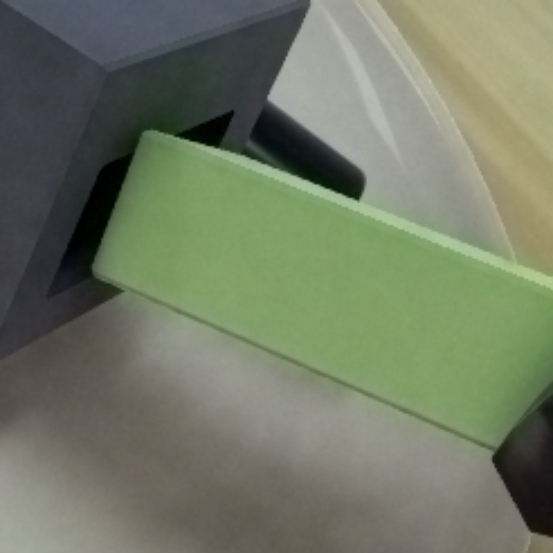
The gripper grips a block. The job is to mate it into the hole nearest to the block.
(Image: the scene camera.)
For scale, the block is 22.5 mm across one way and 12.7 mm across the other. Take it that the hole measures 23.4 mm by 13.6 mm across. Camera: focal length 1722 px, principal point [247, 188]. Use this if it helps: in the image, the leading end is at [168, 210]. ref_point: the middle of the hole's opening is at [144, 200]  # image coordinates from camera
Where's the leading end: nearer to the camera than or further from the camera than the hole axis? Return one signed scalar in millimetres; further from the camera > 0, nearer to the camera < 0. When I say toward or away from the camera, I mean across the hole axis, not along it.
0

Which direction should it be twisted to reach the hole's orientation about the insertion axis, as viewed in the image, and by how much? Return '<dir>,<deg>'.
counterclockwise,19

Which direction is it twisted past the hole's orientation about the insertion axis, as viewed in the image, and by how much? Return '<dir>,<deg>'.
clockwise,19

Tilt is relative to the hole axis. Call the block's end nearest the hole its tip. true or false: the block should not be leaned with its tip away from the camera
true

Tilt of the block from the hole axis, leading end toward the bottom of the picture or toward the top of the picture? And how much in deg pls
10° down

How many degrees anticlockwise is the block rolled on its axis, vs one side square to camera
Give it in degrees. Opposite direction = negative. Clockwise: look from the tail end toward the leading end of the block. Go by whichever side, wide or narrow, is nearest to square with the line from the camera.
5

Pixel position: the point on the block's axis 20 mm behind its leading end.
[375, 296]

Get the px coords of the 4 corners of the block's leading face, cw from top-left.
[140, 126], [241, 154], [192, 282], [84, 273]

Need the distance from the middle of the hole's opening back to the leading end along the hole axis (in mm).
2

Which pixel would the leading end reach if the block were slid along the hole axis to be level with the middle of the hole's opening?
[148, 196]
